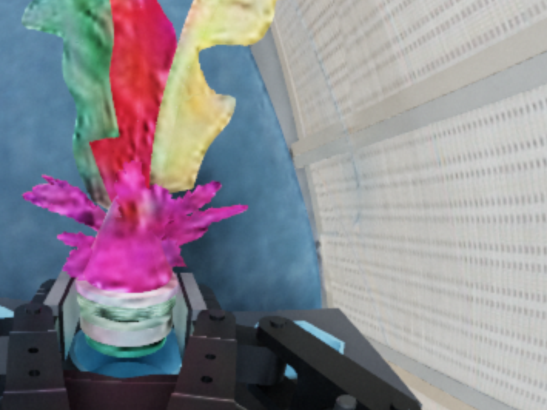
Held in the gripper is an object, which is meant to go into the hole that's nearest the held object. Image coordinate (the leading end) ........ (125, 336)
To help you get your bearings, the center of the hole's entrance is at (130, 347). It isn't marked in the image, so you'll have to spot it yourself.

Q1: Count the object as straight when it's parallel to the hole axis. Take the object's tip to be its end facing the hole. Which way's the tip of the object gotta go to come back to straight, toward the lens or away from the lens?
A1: Away
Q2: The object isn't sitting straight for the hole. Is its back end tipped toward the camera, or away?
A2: Away
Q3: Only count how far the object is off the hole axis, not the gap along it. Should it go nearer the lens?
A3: Yes
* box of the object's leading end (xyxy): [85, 318, 166, 358]
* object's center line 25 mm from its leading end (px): (126, 282)
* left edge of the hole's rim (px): (74, 344)
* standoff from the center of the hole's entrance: 0.34 cm
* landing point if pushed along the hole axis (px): (125, 342)
